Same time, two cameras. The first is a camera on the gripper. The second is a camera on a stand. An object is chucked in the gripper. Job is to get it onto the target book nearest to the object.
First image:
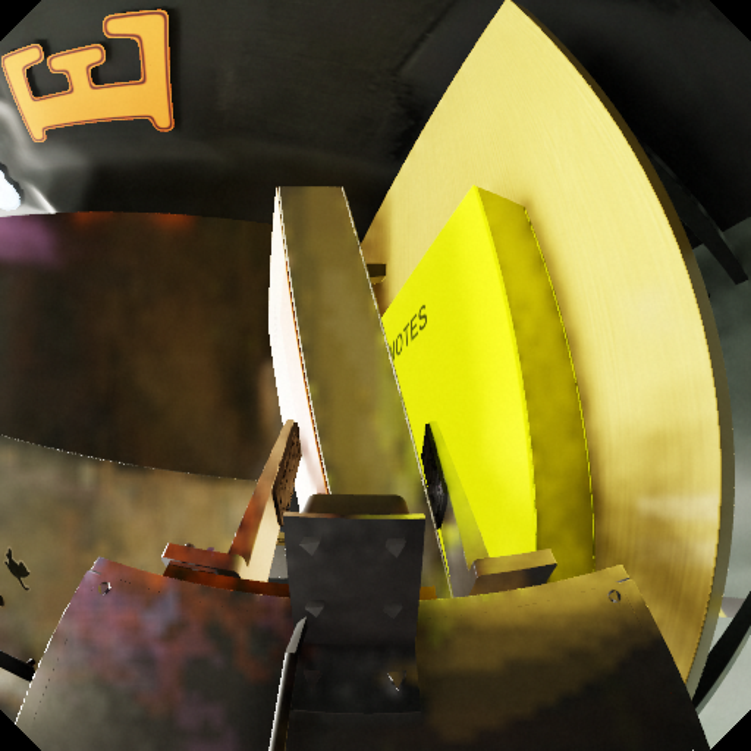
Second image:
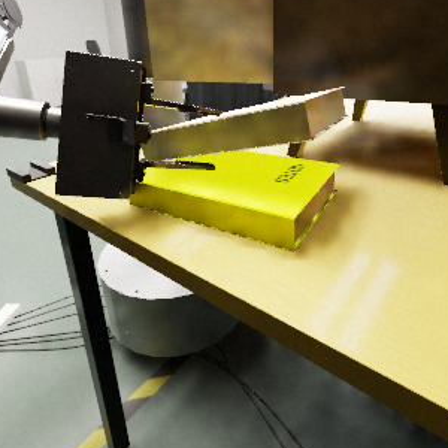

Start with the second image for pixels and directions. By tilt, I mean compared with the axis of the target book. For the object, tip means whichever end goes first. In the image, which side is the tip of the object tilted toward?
Right
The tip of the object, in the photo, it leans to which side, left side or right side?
right
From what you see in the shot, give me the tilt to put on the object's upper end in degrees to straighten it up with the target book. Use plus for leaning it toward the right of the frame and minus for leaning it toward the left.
11°
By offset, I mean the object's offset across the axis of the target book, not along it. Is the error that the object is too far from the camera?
Yes
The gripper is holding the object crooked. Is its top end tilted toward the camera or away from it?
away
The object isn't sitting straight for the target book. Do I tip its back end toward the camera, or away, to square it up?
Toward
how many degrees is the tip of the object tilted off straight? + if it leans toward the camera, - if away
+9°
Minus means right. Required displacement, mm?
21 mm
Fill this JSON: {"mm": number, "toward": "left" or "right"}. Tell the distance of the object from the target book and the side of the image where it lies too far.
{"mm": 21, "toward": "right"}
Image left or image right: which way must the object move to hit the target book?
Image left
